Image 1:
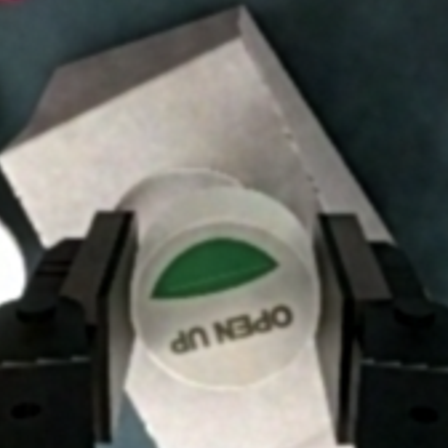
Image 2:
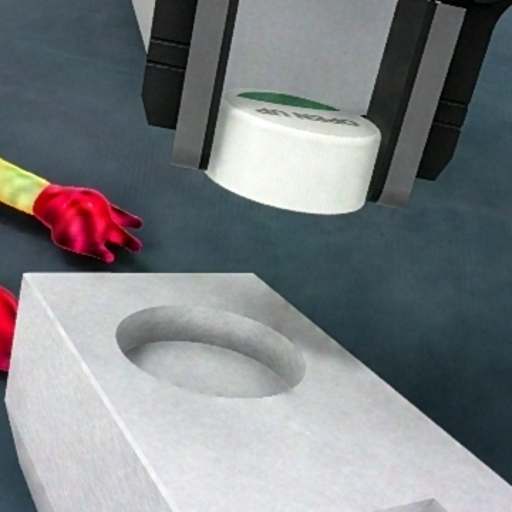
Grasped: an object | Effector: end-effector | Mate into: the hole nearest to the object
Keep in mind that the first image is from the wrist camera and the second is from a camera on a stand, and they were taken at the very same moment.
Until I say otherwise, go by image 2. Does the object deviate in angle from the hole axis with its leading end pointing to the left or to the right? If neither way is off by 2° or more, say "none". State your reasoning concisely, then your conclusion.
Leading end at [284, 181]
10 mm back along its center line: [296, 131]
If it were straight, that would be at [296, 130]
The difference has a component of 0.1 px to the left
At about 5.36 px/mm, that's 0.1 / 5.36 = 0.0 mm
Its tail end leans asin(0.0 / 10) = 0° that way
So: none
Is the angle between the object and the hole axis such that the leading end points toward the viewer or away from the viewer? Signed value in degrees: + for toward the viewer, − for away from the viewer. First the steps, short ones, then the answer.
If it were straight, the object would be seen about 77° from end-on
It's seen about 73° from end-on
Its tail end leans 77 - 73 = 4° toward the viewer, so its leading end points away from the viewer
So: -4
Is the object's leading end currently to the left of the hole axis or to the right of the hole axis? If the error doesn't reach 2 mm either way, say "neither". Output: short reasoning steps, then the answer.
Leading end at [284, 181], hole at [212, 347]
Gap along the axis ≈ 32.9 mm
Pushed straight in, it lands at [247, 336]
Its miss has a component of 31.4 px to the right
Scale that way ≈ 5.07 px/mm
Offset = 31.4 / 5.07 = 6.2 mm
So: right
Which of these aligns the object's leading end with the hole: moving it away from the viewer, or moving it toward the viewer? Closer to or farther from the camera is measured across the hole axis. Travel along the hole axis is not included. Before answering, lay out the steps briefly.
Image 2: leading end at [284, 181], hole at [212, 347]
Image 1: leading end at [225, 271], hole at [189, 251]
Let g be the gap along the axis, d the offset away from image 2's camera, and s the offset to the right in image 2
s ≈ 6.2 mm
In image 2 it looks 33.2 mm out along the axis: 0.9 g + 0.43 d - 0.01 s = 33.2
In image 1 it looks 2.9 mm out along the axis: 0.32 g - 0.95 d + 0.04 s = 2.9
Solving: g = 33.0 mm, d = 8.3 mm
So: toward
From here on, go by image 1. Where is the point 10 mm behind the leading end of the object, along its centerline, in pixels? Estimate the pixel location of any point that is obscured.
[225, 296]
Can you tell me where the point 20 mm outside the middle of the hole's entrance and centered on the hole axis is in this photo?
[186, 285]
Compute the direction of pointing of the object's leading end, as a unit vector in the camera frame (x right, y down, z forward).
[0.00, -0.26, 0.96]
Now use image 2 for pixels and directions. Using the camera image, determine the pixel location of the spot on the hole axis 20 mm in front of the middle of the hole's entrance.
[234, 250]
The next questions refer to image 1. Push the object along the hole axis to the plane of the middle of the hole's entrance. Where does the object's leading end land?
[223, 217]
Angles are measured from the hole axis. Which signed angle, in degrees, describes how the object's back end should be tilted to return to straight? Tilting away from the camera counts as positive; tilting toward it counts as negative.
-4°
